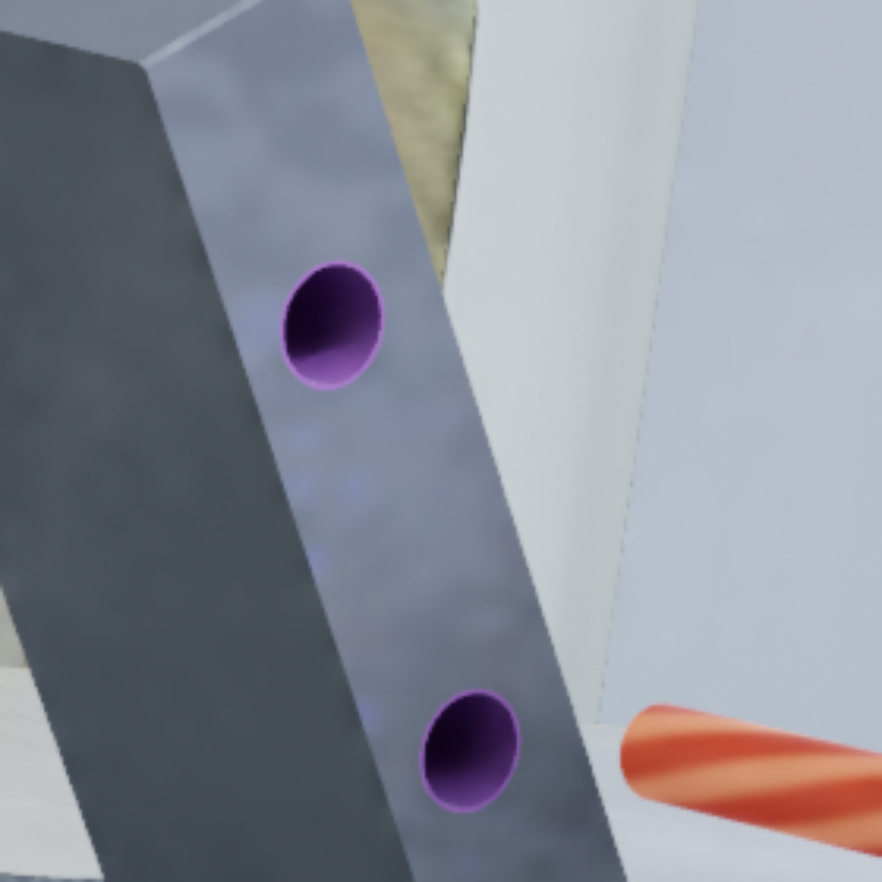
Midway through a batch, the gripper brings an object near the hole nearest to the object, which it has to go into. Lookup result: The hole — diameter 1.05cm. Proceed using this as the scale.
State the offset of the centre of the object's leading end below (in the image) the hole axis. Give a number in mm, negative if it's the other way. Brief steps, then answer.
Leading end at (654, 750), hole at (470, 750)
Gap along the axis ≈ 23.6 mm
Pushed straight in, it lands at (488, 695)
Its miss has a component of 58.0 px toward the top of the picture
Scale that way ≈ 11.16 px/mm
Offset = 58.0 / 11.16 = 5.2 mm
Answer: -5.2
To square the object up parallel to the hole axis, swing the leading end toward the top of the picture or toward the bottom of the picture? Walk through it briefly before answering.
Leading end at (654, 750)
20 mm back along its center line: (805, 786)
If it were straight, that would be at (803, 799)
The difference has a component of 12.5 px toward the top of the picture
At about 11.76 px/mm, that's 12.5 / 11.76 = 1.1 mm
Its tail end leans asin(1.1 / 20) = 3° that way, so its leading end points toward the bottom of the picture
Answer: Up
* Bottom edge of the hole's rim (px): (451, 806)
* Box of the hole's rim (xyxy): [423, 693, 516, 808]
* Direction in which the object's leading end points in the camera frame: [-0.59, -0.18, 0.78]
